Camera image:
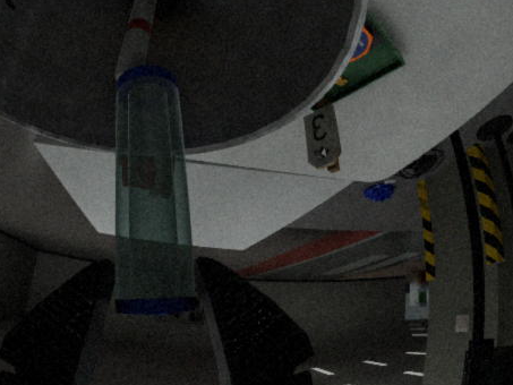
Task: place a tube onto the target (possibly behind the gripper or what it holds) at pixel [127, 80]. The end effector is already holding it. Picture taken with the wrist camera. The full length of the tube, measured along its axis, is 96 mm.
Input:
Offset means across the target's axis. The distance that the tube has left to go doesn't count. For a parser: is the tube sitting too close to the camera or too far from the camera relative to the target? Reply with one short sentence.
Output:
It is too close to the camera.
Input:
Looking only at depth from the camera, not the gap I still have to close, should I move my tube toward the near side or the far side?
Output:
Toward the far side.
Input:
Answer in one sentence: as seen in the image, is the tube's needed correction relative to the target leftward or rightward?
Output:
Its needed correction is leftward.
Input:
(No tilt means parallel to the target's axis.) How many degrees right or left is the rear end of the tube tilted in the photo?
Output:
10° right.
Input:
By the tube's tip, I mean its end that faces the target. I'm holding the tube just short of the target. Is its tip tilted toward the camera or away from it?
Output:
Away from the camera.
